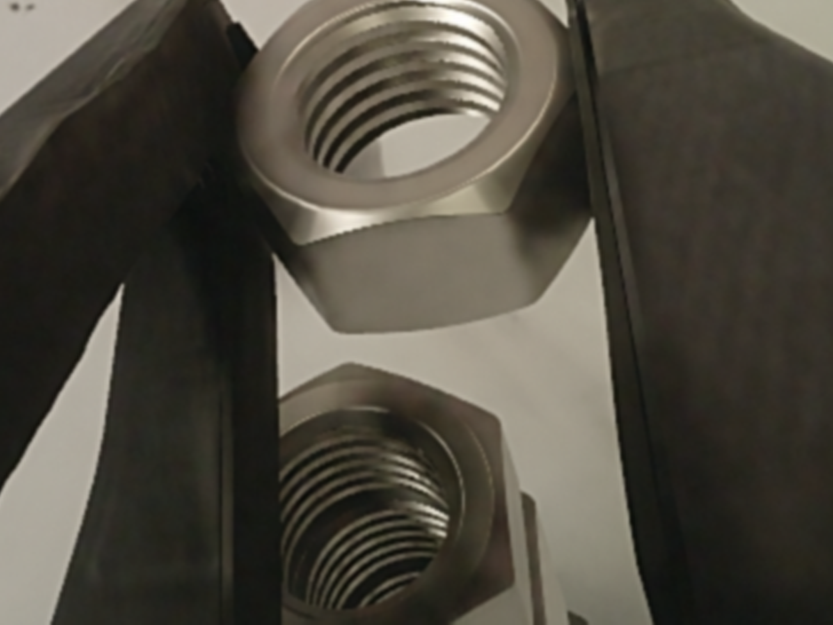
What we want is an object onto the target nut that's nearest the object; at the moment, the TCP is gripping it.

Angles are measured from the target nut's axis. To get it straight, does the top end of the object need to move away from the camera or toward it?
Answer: Toward
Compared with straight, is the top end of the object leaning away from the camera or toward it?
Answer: Away
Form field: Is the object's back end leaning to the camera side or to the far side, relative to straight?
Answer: The back end leans 4° to the far side.
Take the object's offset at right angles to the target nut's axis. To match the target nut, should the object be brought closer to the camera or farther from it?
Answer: Closer
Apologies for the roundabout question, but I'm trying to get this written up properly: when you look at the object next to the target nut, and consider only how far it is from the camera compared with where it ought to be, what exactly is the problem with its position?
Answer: It's too far from the camera
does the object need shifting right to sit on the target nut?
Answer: no
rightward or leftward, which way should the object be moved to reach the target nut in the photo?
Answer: leftward
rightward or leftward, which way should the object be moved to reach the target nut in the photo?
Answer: leftward
